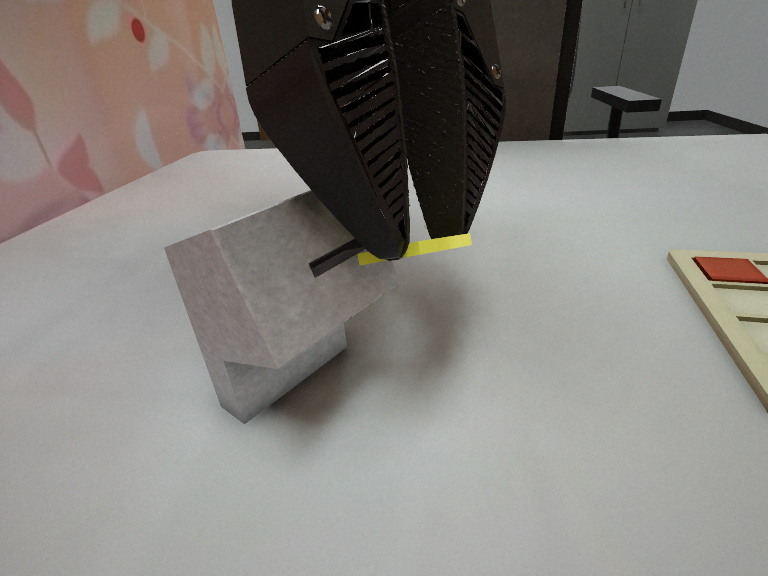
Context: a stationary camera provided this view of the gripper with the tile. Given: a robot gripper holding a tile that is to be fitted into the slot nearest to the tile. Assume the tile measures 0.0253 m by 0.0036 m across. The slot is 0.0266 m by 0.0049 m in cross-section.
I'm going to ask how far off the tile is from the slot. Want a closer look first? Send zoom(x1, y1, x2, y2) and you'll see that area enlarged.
zoom(230, 100, 470, 340)
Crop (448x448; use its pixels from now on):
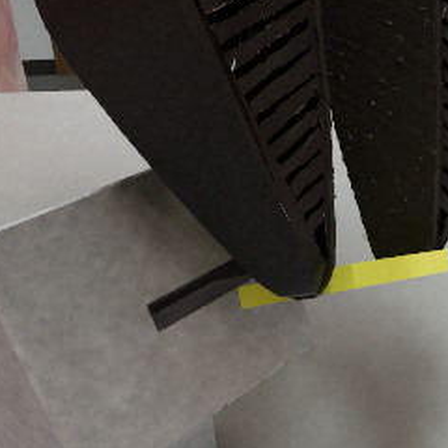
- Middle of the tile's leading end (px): (290,289)
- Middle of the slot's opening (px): (209,287)
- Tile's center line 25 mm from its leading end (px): (405,267)
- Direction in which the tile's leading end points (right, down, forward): [-0.70, 0.08, 0.71]
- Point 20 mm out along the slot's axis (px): (290,272)
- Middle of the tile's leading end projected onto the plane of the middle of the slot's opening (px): (262,293)
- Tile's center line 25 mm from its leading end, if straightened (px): (403,270)
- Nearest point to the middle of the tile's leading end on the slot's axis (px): (237,282)

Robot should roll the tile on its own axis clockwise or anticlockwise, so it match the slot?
anticlockwise

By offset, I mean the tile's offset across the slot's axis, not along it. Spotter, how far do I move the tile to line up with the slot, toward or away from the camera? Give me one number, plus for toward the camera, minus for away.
+11.9 mm

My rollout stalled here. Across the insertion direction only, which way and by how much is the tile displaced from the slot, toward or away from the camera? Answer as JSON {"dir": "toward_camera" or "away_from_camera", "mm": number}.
{"dir": "away_from_camera", "mm": 11.9}

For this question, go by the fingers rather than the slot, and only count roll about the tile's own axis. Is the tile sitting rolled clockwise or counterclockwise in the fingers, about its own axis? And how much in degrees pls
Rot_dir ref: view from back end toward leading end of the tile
Clockwise, 1.5 degrees
